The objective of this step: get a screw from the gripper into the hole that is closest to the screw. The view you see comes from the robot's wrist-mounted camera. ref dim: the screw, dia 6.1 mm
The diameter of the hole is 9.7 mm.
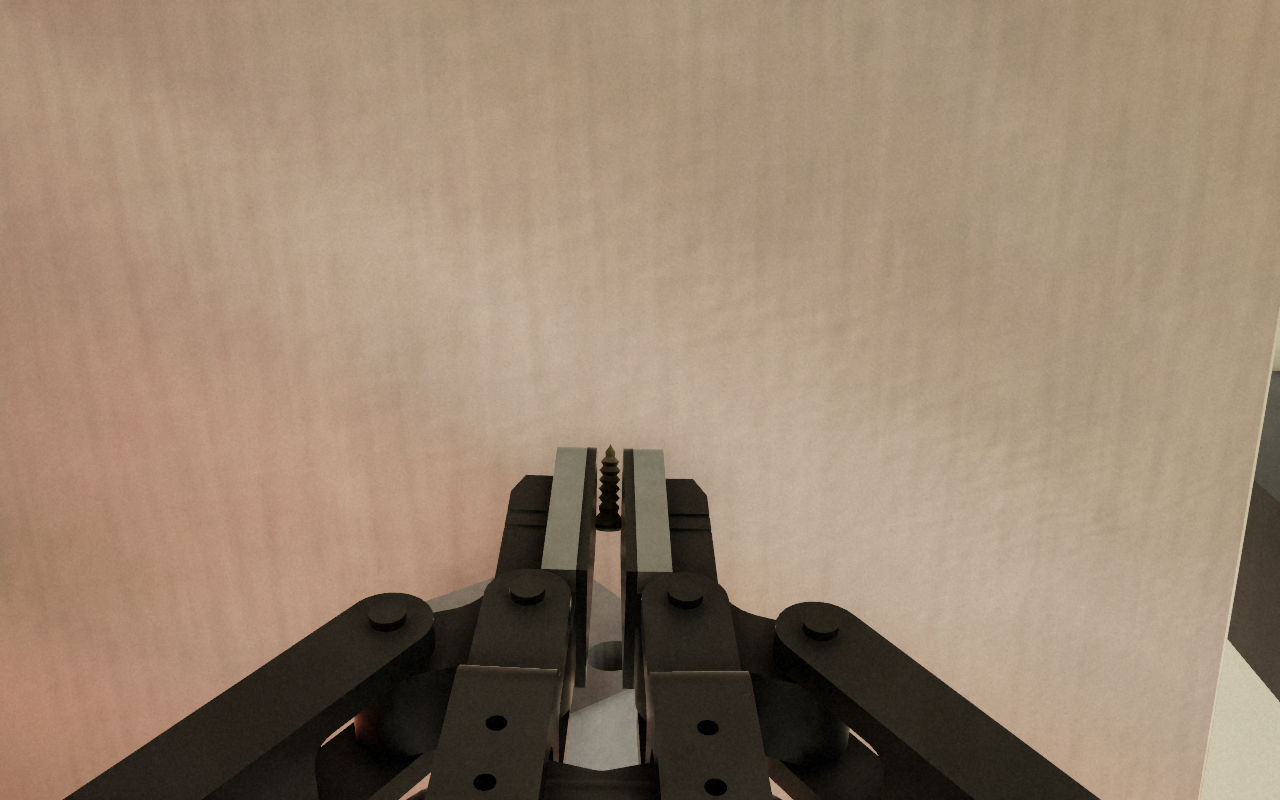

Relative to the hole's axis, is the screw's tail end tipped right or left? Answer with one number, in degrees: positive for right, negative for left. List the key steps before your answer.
Leading end at [608, 529]
10 mm back along its center line: [609, 472]
If it were straight, that would be at [605, 477]
The difference has a component of 4.5 px right
At about 5.84 px/mm, that's 4.5 / 5.84 = 0.8 mm
Its tail end leans asin(0.8 / 10) = 5° that way, so its leading end points left
Final answer: 5
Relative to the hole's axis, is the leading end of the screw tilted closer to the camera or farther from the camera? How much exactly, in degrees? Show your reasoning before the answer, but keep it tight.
Leading end at [608, 529]
10 mm back along its center line: [609, 472]
If it were straight, that would be at [605, 477]
The difference has a component of 6.3 px farther from the camera
At about 2.42 px/mm, that's 6.3 / 2.42 = 2.6 mm
Its tail end leans asin(2.6 / 10) = 15° that way, so its leading end points closer to the camera
Final answer: Closer, 15°
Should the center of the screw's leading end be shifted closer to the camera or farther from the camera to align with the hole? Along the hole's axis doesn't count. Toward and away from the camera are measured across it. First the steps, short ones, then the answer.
Leading end at [608, 529], hole at [612, 655]
Gap along the axis ≈ 24.1 mm
Pushed straight in, it lands at [614, 649]
Its miss has a component of 6.2 px farther from the camera
Scale that way ≈ 3.06 px/mm
Offset = 6.2 / 3.06 = 2.0 mm
Final answer: Closer
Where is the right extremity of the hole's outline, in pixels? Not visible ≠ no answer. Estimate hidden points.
[640, 654]
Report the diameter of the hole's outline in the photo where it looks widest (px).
55 px
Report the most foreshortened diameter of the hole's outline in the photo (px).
30 px
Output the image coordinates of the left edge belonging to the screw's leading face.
[590, 529]
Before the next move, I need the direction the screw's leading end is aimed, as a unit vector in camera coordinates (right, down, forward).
[-0.03, 0.99, 0.10]
